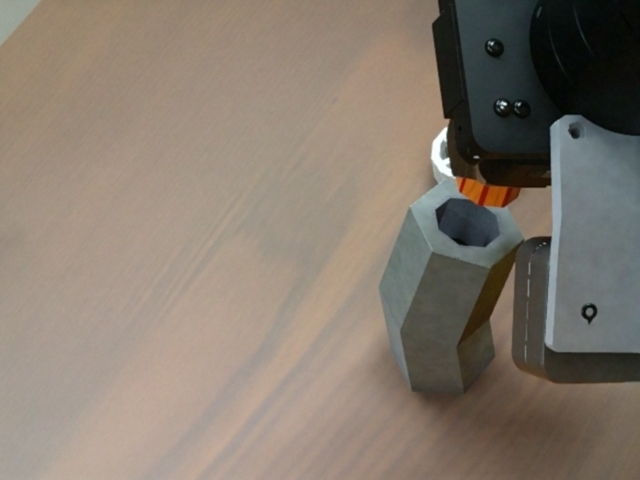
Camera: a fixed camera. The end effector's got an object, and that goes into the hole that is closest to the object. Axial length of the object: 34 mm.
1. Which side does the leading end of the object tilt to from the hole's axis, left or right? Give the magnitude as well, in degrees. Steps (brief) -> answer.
Leading end at [486, 187]
10 mm back along its center line: [493, 165]
If it were straight, that would be at [494, 167]
The difference has a component of 1.5 px left
At about 2.95 px/mm, that's 1.5 / 2.95 = 0.5 mm
Its tail end leans asin(0.5 / 10) = 3° that way, so its leading end points right
=> 3° right
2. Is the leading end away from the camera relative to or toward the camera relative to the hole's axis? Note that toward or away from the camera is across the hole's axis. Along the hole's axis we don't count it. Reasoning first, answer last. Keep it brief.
Leading end at [486, 187], hole at [467, 222]
Gap along the axis ≈ 19.9 mm
Pushed straight in, it lands at [469, 226]
Its miss has a component of 2.9 px toward the camera
Scale that way ≈ 1.97 px/mm
Offset = 2.9 / 1.97 = 1.5 mm
=> Toward
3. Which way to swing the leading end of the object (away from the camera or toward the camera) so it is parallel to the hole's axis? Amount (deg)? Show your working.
If it were straight, the object would be seen about 48° from end-on
It's seen about 53° from end-on
Its tail end leans 53 - 48 = 5° away from the camera, so its leading end points toward the camera
=> 5° away
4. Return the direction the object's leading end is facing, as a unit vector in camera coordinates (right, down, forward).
[-0.22, 0.75, 0.63]
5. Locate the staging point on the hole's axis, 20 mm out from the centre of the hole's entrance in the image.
[483, 183]
